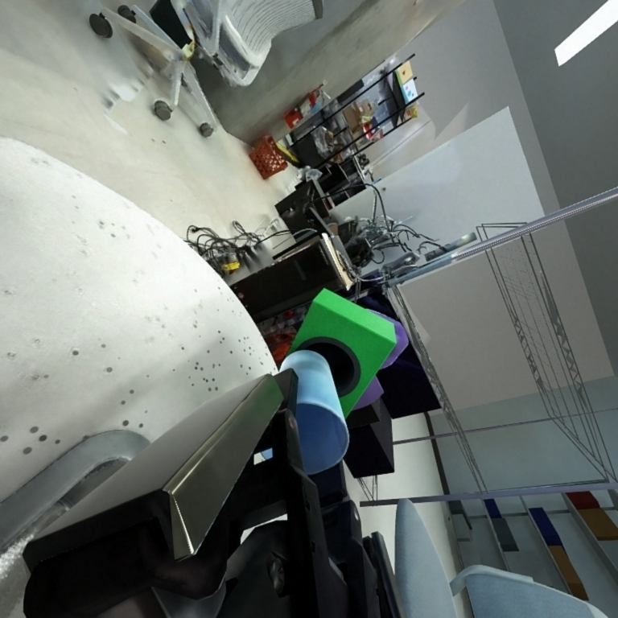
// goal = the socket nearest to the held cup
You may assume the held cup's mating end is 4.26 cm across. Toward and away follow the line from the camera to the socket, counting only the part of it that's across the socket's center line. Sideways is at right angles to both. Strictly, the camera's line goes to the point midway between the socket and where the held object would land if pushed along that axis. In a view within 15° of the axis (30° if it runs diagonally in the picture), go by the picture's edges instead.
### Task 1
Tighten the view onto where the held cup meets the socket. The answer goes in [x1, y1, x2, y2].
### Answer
[210, 290, 390, 470]
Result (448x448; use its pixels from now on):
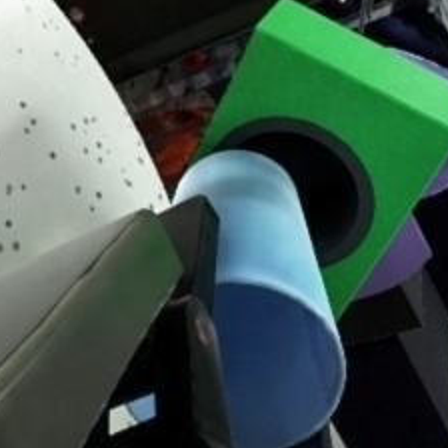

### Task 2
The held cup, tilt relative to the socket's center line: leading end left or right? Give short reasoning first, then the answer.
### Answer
Leading end at (236, 203)
50 mm back along its center line: (232, 320)
If it were straight, that would be at (178, 315)
The difference has a component of 50.7 px right
At about 4.29 px/mm, that's 50.7 / 4.29 = 11.8 mm
Its tail end leans asin(11.8 / 50) = 14° that way, so its leading end points left
Final answer: left

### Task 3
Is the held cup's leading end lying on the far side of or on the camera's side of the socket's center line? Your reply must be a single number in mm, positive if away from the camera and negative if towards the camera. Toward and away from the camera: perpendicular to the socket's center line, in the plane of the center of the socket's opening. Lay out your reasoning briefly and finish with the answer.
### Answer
Leading end at (236, 203), socket at (286, 196)
Gap along the axis ≈ 5.4 mm
Pushed straight in, it lands at (241, 195)
Its miss has a component of 18.3 px away from the camera
Scale that way ≈ 2.69 px/mm
Offset = 18.3 / 2.69 = 6.8 mm
Final answer: 6.8

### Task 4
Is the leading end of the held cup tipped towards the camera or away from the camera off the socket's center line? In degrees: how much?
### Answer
away, 6°

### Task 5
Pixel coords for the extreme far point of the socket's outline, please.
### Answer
(261, 249)

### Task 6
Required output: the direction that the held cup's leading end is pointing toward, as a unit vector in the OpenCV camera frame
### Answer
[0.01, -0.30, 0.95]

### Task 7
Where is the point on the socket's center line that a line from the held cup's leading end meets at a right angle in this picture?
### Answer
(283, 205)
